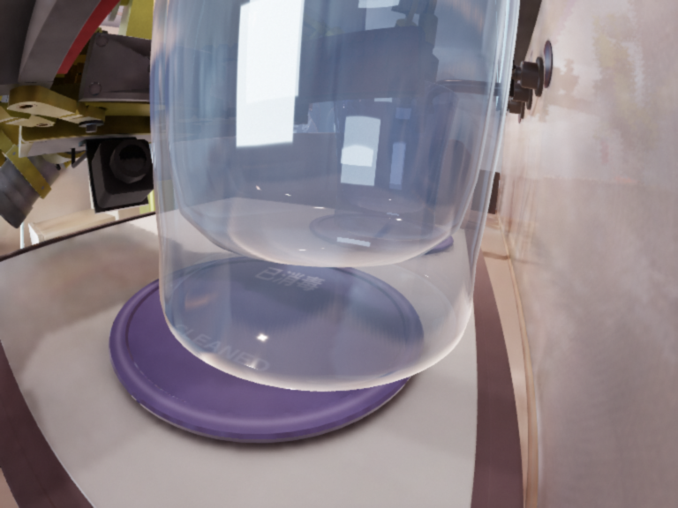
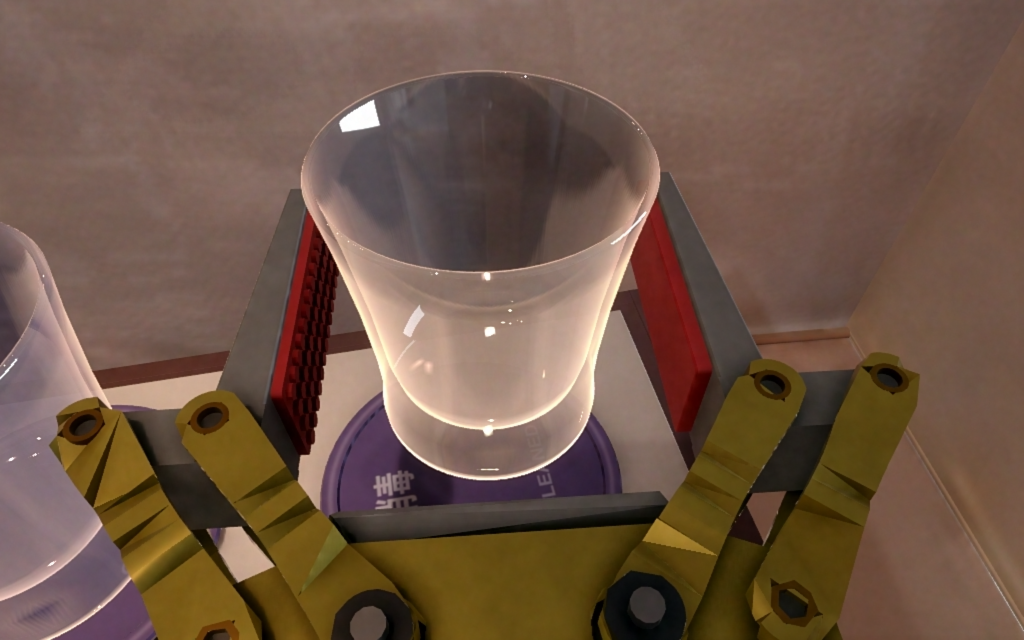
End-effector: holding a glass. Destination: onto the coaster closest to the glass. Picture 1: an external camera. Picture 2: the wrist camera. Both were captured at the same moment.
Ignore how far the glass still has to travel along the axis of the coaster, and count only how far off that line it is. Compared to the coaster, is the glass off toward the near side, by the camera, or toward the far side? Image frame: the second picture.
Toward the far side, 21.4 mm.
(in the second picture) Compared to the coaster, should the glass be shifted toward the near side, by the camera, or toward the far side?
Toward the near side, 21.4 mm.
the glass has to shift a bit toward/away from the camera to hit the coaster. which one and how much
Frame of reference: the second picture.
toward, 21.4 mm
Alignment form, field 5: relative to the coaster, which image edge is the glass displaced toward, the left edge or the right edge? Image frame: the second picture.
Right edge
